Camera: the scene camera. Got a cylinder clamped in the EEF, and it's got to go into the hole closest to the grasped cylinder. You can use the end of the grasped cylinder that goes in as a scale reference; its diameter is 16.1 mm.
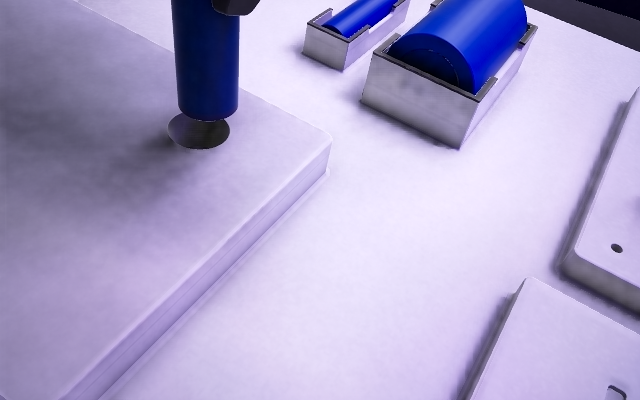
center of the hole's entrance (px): [198, 128]
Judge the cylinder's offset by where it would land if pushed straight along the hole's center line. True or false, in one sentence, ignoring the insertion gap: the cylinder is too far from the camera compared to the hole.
True, it is too far from the camera.
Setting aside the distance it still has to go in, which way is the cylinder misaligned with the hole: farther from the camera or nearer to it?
Farther
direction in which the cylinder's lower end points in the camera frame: [-0.11, 0.72, 0.69]
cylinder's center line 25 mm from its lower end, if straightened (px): [210, 21]
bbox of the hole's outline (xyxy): [167, 110, 229, 148]
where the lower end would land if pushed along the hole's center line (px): [207, 127]
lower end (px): [208, 104]
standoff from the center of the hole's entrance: 7.9 mm
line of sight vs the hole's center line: 50°
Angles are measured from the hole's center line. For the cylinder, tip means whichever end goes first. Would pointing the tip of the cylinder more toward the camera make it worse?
Yes
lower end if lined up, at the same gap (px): [199, 106]
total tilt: 3°
